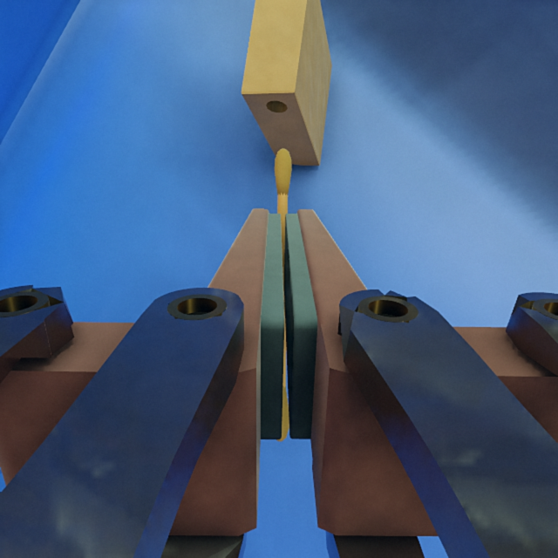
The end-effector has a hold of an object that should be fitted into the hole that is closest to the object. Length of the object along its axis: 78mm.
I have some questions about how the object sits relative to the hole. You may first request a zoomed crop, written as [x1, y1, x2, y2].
[170, 40, 370, 240]
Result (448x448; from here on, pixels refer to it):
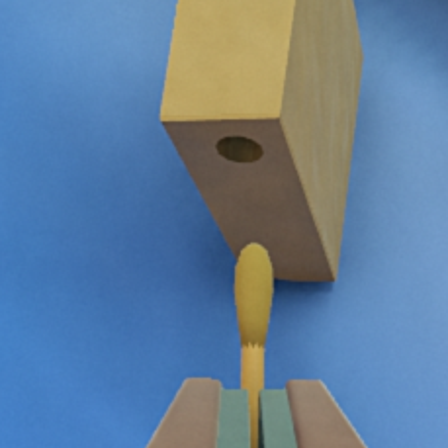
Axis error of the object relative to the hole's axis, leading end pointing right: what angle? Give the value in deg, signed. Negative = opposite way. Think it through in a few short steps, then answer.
Leading end at (254, 245)
20 mm back along its center line: (252, 401)
If it were straight, that would be at (233, 399)
The difference has a component of 19.1 px right
At about 8.25 px/mm, that's 19.1 / 8.25 = 2.3 mm
Its rear end leans asin(2.3 / 20) = 7° that way, so its leading end points left
=> -7
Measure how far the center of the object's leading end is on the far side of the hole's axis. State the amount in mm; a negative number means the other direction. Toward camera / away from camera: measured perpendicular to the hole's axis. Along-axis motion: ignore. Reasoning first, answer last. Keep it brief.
Leading end at (254, 245), hole at (239, 149)
Gap along the axis ≈ 13.5 mm
Pushed straight in, it lands at (267, 146)
Its miss has a component of 7.8 px to the near side
Scale that way ≈ 4.32 px/mm
Offset = 7.8 / 4.32 = 1.8 mm
=> -1.8
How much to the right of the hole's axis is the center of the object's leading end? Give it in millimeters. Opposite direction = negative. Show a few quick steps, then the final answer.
Leading end at (254, 245), hole at (239, 149)
Gap along the axis ≈ 13.5 mm
Pushed straight in, it lands at (267, 146)
Its miss has a component of 27.3 px right
Scale that way ≈ 7.86 px/mm
Offset = 27.3 / 7.86 = 3.5 mm
=> 3.5
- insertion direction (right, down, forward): [0.13, -0.98, 0.15]
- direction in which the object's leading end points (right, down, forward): [0.01, -0.99, 0.15]
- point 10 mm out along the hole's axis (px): (229, 222)
